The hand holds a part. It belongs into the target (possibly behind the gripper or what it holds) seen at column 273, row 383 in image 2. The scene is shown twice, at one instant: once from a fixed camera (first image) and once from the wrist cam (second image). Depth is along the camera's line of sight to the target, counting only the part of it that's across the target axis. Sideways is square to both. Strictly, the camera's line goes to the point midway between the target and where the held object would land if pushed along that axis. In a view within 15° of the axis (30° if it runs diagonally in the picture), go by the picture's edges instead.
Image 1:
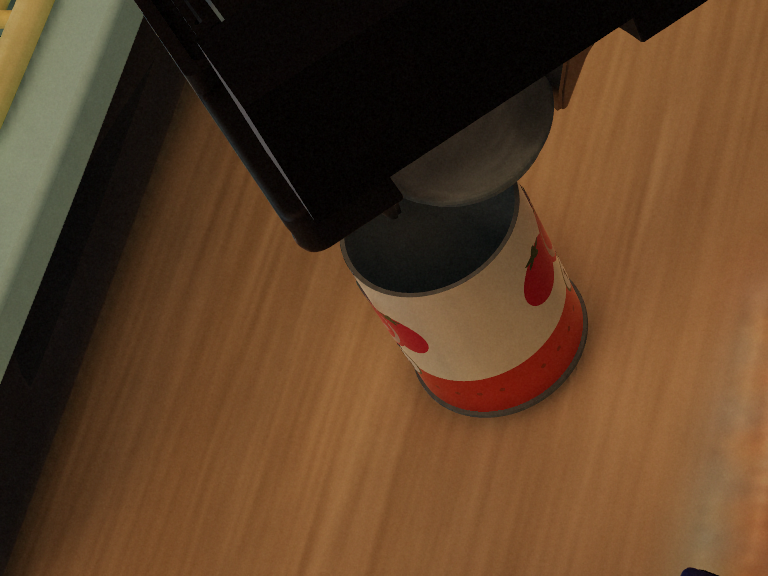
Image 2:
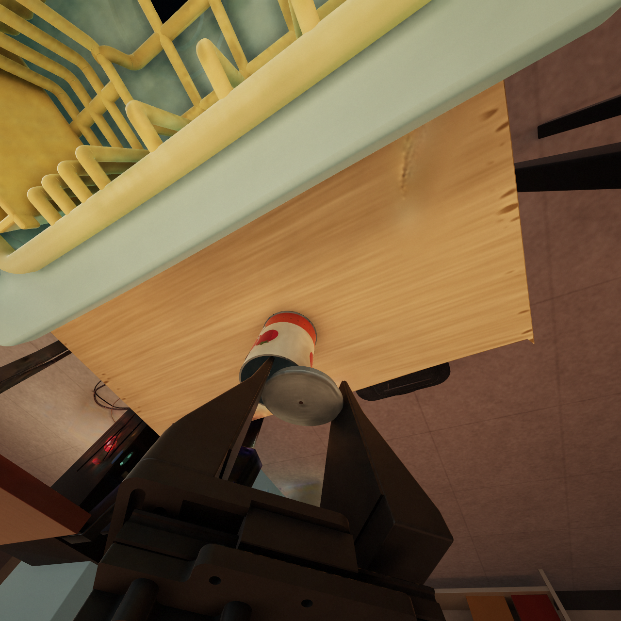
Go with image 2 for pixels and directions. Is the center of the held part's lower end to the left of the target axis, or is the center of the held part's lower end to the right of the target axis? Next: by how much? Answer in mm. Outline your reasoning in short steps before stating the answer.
Leading end at (303, 391), target at (273, 383)
Gap along the axis ≈ 7.7 mm
Pushed straight in, it lands at (304, 381)
Its miss has a component of 30.0 px to the right
Scale that way ≈ 1.62 px/mm
Offset = 30.0 / 1.62 = 18.5 mm
Final answer: 18.5 mm right
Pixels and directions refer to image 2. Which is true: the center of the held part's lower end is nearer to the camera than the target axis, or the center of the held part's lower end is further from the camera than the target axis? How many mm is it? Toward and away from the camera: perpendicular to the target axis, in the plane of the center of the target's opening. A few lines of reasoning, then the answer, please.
Image 2: leading end at (303, 391), target at (273, 383)
Image 1: leading end at (461, 130), target at (428, 216)
Let g be the gap along the axis, d the offset away from image 2's camera, and s the offset to the right in image 2
s ≈ 18.5 mm
In image 2 it looks -0.6 mm out along the axis: 0.72 g + 0.7 d - 0.06 s = -0.6
In image 1 it looks 13.2 mm out along the axis: 0.64 g - 0.76 d + 0.15 s = 13.2
Solving: g = 7.7 mm, d = -7.2 mm
Final answer: 7.2 mm nearer
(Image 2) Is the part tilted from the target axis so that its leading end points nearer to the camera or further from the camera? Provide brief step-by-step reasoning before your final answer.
If it were straight, the part would be seen about 46° from end-on
It's seen about 52° from end-on
Its tail end leans 52 - 46 = 6° further from the camera, so its leading end points nearer to the camera
Final answer: Nearer
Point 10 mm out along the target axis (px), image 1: (414, 192)
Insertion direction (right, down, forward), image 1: [0.34, 0.52, 0.78]
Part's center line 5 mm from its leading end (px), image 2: (301, 398)
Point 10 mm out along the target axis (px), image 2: (269, 395)
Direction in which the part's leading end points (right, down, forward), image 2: [0.12, -0.52, 0.84]
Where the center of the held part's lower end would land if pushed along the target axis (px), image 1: (472, 149)
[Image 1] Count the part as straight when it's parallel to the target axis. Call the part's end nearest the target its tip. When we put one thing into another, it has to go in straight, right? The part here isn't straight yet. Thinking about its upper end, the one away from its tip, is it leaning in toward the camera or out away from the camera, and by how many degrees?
In toward the camera, 6 degrees.
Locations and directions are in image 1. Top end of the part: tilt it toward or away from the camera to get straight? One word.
away
